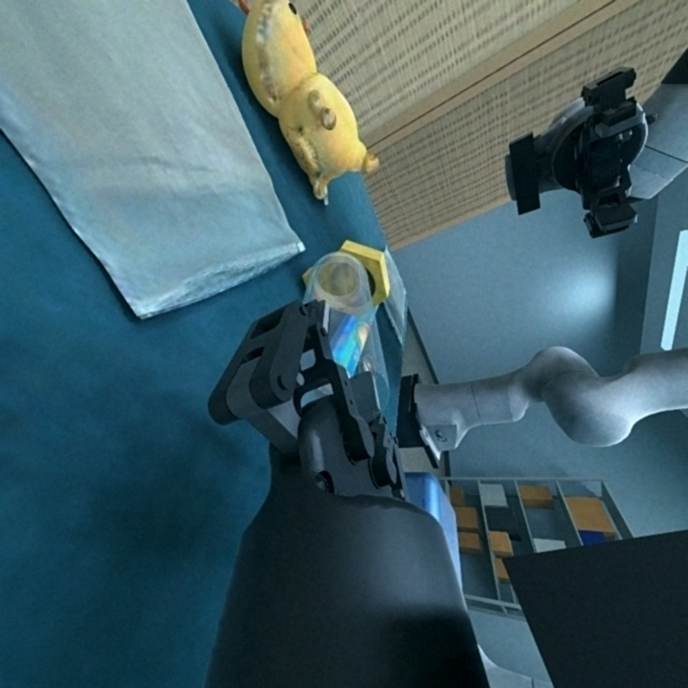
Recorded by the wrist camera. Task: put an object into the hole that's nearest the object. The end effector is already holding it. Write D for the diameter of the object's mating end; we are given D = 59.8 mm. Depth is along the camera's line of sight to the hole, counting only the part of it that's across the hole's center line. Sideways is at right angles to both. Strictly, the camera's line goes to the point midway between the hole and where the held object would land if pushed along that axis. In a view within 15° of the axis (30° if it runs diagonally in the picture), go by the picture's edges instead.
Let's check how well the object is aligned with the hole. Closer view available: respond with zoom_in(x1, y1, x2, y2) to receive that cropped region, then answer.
zoom_in(220, 220, 400, 400)
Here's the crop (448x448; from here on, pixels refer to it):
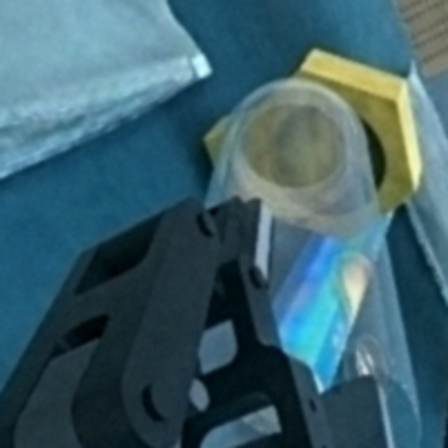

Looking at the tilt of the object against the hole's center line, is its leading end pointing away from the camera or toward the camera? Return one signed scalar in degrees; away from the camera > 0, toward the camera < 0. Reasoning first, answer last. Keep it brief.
Leading end at x=294, y=137
50 mm back along its center line: x=293, y=183
If it were straight, that would be at x=265, y=183
The difference has a component of 12.3 px toward the camera
At about 2.04 px/mm, that's 12.3 / 2.04 = 6.0 mm
Its tail end leans asin(6.0 / 50) = 7° that way, so its leading end points away from the camera
Final answer: 7

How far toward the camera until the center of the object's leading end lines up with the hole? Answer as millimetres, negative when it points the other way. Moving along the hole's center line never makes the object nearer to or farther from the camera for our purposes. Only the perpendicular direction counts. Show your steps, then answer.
Leading end at x=294, y=137, hole at x=325, y=163
Gap along the axis ≈ 6.8 mm
Pushed straight in, it lands at x=297, y=132
Its miss has a component of 12.3 px toward the camera
Scale that way ≈ 1.82 px/mm
Offset = 12.3 / 1.82 = 6.8 mm
Final answer: -6.8

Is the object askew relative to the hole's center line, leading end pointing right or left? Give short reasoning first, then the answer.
Leading end at x=294, y=137
50 mm back along its center line: x=293, y=183
If it were straight, that would be at x=265, y=183
The difference has a component of 24.7 px right
At about 2.38 px/mm, that's 24.7 / 2.38 = 10.4 mm
Its tail end leans asin(10.4 / 50) = 12° that way, so its leading end points left
Final answer: left

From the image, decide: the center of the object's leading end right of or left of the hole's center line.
left

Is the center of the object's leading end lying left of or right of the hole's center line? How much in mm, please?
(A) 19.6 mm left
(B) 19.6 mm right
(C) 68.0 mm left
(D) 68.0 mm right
A

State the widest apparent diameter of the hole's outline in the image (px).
120 px

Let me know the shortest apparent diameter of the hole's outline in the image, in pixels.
108 px

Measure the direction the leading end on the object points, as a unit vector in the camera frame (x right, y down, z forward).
[-0.01, -0.61, 0.79]
